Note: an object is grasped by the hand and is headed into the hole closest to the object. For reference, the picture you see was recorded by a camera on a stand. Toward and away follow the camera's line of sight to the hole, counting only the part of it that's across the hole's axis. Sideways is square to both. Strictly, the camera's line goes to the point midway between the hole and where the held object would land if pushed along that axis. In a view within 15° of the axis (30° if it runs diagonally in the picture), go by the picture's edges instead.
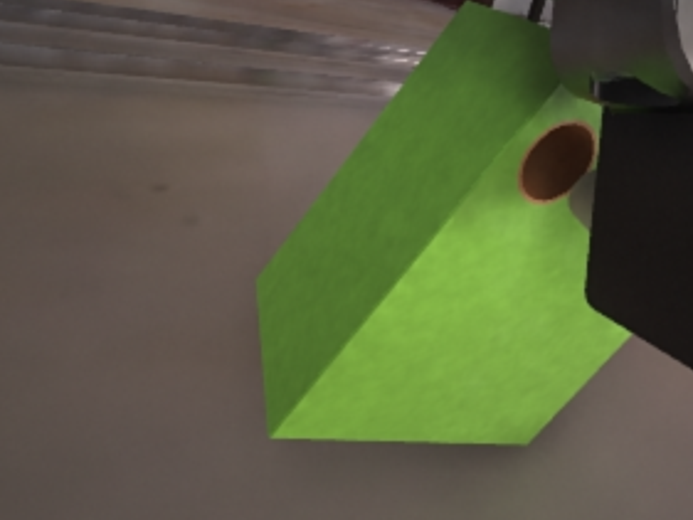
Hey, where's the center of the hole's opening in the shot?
(558, 163)
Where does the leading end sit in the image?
(593, 191)
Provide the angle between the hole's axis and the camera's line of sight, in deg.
51°
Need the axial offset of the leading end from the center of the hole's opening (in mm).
6.8 mm
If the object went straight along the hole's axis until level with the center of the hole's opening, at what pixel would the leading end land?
(565, 170)
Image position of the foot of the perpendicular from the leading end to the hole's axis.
(586, 184)
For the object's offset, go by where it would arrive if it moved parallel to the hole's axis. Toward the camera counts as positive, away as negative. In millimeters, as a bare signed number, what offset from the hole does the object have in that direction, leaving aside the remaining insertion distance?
-2.7
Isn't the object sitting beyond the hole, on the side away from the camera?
Yes
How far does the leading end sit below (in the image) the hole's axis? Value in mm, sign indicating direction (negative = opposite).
0.2
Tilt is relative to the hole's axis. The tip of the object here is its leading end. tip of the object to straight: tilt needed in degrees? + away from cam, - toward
-5°
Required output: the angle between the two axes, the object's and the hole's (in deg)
7°
